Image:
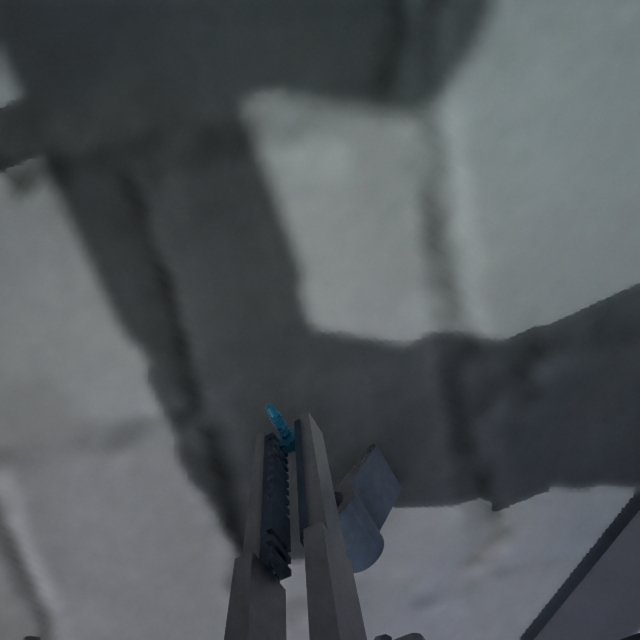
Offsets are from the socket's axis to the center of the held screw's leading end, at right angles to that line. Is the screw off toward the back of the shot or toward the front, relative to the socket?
Toward the back
